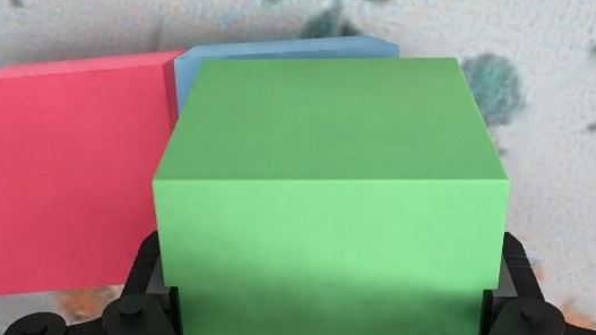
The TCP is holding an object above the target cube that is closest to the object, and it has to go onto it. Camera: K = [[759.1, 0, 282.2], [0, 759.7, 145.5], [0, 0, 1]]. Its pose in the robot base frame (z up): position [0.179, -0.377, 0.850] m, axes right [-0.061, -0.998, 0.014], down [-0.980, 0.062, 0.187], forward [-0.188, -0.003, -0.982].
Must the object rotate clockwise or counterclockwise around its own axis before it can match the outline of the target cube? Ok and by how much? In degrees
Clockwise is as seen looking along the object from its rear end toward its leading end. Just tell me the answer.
counterclockwise, 2°

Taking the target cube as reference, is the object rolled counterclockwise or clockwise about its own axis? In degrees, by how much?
clockwise, 2°

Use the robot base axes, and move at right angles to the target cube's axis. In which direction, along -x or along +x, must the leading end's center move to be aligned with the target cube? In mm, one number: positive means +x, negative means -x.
-0.2

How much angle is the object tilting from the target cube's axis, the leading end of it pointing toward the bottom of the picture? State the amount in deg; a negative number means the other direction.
-16

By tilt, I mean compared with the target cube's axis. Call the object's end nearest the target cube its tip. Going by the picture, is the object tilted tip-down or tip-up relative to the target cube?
tip-up

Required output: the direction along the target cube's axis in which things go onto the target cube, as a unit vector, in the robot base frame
[0.00, 0.00, -1.00]

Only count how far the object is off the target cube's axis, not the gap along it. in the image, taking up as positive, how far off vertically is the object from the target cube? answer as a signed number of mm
+0.8 mm

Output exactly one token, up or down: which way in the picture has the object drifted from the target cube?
up

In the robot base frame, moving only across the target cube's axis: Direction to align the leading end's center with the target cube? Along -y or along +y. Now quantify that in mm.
+y, 10.5 mm

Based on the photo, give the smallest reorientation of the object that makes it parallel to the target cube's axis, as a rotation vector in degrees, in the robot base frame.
[5, 16, 0]

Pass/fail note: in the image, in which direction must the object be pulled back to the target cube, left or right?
Left

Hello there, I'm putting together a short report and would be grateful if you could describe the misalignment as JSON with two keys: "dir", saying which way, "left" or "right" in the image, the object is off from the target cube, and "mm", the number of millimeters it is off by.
{"dir": "right", "mm": 10.5}

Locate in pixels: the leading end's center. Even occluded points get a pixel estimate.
(328, 168)

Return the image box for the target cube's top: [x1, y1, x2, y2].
[172, 43, 407, 273]

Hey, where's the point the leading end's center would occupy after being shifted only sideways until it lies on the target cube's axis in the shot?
(294, 170)

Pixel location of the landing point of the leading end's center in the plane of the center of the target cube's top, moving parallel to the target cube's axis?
(325, 159)
